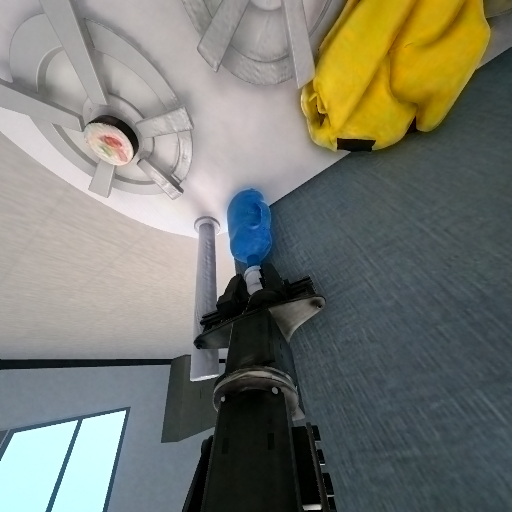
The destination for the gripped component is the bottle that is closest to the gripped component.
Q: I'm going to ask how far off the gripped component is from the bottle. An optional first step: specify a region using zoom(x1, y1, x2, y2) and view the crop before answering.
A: zoom(200, 240, 300, 340)
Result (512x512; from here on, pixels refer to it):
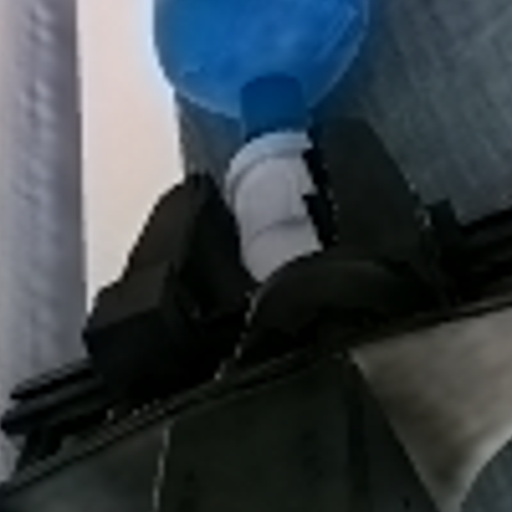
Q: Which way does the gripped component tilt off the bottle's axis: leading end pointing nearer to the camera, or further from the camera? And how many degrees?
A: 18° further
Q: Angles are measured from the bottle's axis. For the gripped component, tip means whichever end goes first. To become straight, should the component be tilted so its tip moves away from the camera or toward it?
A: It should be tilted so its tip moves toward the camera.
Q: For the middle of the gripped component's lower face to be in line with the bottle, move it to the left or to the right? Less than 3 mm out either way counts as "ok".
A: ok
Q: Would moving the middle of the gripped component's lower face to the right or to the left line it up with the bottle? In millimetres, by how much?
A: 0.0 mm
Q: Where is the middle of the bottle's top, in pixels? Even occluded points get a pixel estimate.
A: (279, 139)
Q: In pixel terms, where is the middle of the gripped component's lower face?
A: (286, 176)
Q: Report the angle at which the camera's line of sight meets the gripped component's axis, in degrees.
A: 41
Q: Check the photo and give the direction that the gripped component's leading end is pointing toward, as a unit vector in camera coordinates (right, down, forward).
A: [-0.06, -0.56, 0.83]
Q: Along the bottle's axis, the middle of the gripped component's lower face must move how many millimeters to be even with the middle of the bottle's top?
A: 8.0 mm
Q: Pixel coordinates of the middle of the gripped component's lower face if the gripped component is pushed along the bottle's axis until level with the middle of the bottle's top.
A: (281, 146)
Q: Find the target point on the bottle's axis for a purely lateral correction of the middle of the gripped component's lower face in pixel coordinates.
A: (285, 170)
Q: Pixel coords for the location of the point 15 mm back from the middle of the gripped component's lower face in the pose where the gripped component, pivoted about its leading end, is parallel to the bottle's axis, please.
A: (298, 239)
